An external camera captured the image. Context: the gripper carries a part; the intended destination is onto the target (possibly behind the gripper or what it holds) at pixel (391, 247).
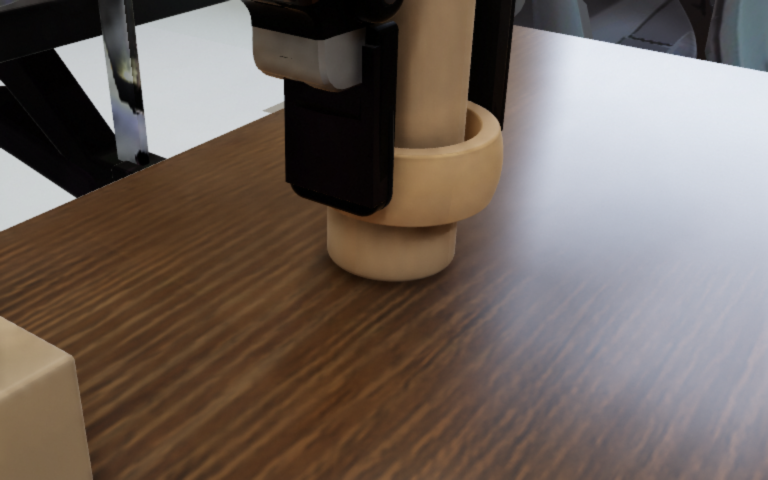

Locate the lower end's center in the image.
(402, 186)
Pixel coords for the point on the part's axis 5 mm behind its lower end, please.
(403, 165)
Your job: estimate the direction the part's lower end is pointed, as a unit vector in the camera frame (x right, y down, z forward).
[-0.04, 0.88, 0.48]
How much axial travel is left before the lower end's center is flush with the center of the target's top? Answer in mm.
15.5 mm
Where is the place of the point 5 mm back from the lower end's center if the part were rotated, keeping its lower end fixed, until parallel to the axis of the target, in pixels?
(403, 165)
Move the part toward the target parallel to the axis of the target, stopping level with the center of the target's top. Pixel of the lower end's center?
(399, 247)
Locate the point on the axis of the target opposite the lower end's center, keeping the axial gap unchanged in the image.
(393, 185)
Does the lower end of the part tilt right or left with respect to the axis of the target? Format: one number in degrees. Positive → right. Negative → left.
-1
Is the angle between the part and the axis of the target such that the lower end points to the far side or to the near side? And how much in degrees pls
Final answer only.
0°
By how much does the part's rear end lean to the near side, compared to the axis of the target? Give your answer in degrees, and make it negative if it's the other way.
0
